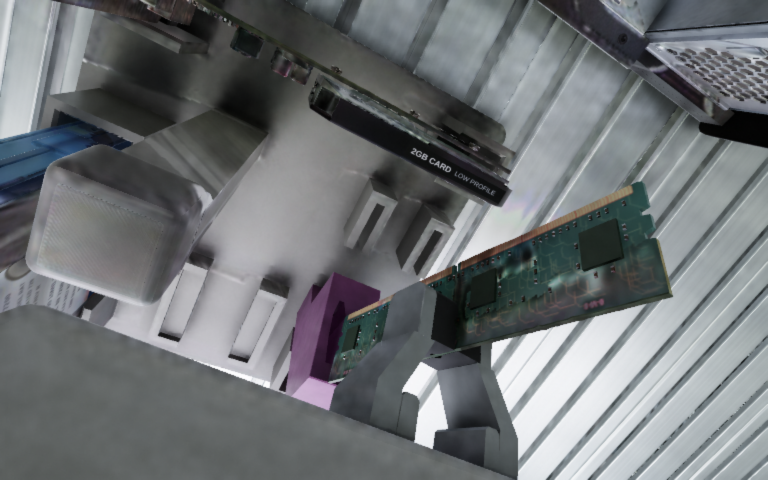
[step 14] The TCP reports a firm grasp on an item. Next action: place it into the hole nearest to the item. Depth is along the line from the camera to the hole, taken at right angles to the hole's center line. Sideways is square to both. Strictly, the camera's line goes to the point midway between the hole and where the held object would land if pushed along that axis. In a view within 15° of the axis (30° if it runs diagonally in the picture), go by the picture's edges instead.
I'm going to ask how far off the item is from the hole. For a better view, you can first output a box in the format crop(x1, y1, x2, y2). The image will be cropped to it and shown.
crop(200, 60, 610, 470)
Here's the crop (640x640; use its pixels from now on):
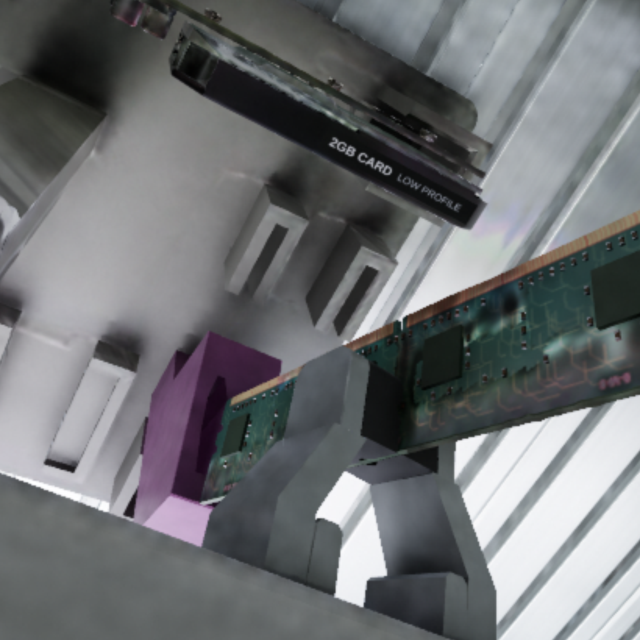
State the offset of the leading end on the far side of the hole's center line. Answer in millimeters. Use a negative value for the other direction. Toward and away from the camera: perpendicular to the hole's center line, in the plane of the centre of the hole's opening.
-9.7
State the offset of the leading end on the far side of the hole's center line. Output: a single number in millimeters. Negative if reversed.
-9.7
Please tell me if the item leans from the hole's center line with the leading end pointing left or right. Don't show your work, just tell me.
Left
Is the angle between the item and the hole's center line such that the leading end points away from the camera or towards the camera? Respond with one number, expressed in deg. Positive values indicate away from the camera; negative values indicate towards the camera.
5.6
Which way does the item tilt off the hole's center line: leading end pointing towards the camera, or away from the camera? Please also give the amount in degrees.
5.6° away
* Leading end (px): [215, 450]
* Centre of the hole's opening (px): [213, 422]
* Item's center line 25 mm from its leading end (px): [265, 432]
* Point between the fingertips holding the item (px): [378, 378]
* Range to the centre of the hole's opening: 20.0 cm
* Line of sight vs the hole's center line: 36.1°
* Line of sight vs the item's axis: 32.4°
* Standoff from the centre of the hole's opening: 4.5 mm
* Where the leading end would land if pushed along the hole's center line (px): [209, 456]
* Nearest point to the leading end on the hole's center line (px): [219, 415]
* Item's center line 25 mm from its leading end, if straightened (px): [253, 408]
